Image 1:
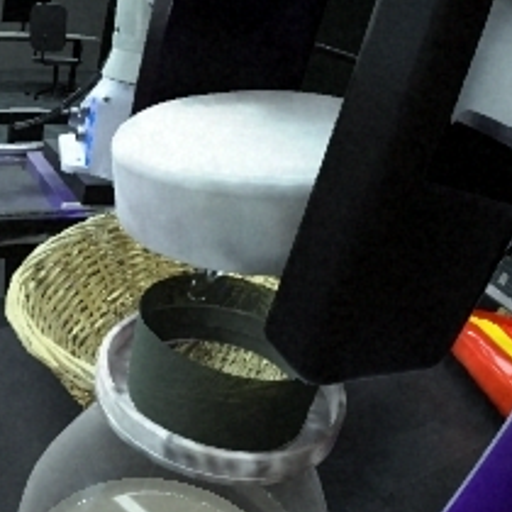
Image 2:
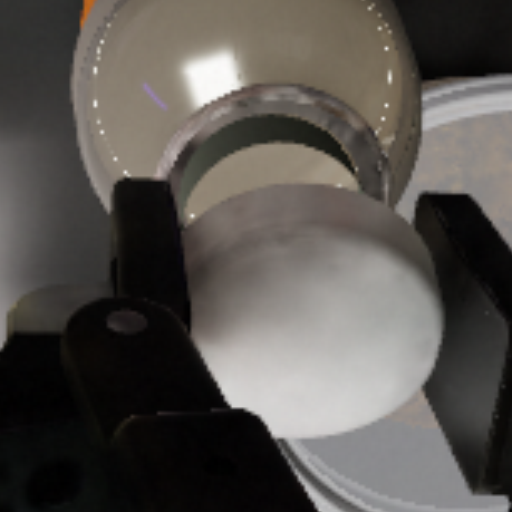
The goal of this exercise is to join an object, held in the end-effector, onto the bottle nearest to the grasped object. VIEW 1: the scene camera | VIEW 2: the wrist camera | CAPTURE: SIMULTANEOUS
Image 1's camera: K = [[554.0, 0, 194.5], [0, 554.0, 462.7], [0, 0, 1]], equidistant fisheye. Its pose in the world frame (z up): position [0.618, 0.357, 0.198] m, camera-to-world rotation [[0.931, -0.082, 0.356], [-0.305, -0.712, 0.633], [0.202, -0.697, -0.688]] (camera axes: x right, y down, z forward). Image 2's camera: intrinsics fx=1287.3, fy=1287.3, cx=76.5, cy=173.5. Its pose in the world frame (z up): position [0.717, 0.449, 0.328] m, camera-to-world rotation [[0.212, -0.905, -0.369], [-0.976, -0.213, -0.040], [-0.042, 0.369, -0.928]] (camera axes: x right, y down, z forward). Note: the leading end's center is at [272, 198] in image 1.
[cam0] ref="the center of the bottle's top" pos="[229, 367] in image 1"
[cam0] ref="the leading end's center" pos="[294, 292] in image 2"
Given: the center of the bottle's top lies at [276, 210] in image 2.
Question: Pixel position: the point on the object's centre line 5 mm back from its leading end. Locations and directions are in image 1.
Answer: [274, 159]
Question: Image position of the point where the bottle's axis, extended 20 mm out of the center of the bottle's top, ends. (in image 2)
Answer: [292, 271]
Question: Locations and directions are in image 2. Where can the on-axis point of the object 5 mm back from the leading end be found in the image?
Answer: [297, 320]
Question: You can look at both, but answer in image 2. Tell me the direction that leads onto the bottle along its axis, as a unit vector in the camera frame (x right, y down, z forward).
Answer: [0.04, -0.37, 0.93]
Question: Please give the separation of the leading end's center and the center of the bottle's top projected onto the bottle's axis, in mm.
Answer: 24
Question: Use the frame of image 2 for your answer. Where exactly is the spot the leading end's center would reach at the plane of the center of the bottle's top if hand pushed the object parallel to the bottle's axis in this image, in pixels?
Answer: [275, 215]
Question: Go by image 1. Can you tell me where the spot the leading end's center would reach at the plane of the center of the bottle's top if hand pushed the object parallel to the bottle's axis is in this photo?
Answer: [223, 367]
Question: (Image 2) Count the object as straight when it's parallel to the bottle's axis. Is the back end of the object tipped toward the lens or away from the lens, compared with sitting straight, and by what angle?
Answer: Away from the lens, 15°
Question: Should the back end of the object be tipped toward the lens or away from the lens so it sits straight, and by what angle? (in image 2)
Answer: Toward the lens, 15°
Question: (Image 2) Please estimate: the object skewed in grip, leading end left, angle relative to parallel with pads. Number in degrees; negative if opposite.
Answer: -3
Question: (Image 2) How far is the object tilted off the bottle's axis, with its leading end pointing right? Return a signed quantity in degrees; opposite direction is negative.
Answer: 5
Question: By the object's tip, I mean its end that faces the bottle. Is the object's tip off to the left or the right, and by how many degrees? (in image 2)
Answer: The right, 5°
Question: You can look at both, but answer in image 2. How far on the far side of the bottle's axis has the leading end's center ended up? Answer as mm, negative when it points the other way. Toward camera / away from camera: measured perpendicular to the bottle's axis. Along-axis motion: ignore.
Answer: 1
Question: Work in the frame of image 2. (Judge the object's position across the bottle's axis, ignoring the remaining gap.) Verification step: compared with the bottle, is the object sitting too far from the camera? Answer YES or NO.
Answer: YES
